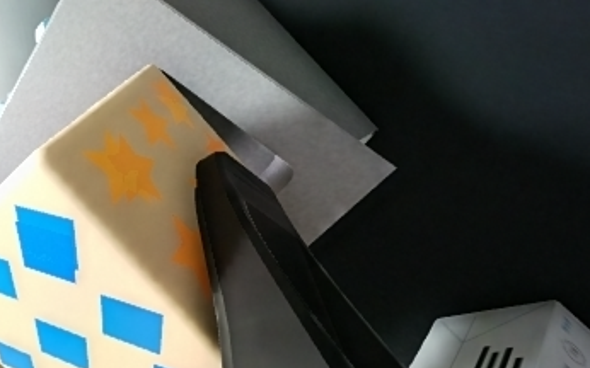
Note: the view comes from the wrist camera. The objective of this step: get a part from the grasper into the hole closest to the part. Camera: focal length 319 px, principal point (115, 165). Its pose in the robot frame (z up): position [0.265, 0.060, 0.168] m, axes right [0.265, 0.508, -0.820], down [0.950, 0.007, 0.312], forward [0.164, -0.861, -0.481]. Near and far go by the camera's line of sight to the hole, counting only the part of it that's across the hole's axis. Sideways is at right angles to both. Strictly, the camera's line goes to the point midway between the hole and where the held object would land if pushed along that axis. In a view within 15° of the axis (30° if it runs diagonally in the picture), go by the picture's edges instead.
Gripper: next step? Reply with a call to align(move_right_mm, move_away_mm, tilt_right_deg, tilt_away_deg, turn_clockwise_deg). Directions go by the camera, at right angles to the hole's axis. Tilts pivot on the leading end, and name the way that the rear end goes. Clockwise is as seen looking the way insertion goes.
align(4.5, 1.2, 1, -16, -13)
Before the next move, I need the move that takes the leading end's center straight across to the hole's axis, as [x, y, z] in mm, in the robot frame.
[3.7, 2.1, -2.0]
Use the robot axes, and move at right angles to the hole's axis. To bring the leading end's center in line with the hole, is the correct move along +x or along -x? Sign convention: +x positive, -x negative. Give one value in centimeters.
0.37
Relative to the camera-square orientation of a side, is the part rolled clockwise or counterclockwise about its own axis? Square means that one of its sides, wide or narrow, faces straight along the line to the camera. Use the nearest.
clockwise
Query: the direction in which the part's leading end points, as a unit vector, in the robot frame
[-0.21, -0.51, -0.83]
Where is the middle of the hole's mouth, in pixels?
(166, 184)
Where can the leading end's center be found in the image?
(150, 185)
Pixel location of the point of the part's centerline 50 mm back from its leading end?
(80, 314)
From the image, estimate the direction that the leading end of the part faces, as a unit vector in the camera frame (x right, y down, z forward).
[0.37, -0.46, 0.81]
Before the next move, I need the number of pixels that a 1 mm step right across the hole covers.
2.8
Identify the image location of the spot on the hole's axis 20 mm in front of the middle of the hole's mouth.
(159, 203)
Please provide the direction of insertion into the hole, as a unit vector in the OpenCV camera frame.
[0.26, -0.23, 0.94]
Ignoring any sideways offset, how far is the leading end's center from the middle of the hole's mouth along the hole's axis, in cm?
1.18 cm
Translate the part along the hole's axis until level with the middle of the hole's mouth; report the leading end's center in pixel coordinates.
(156, 175)
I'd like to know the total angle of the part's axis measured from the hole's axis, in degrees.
16°
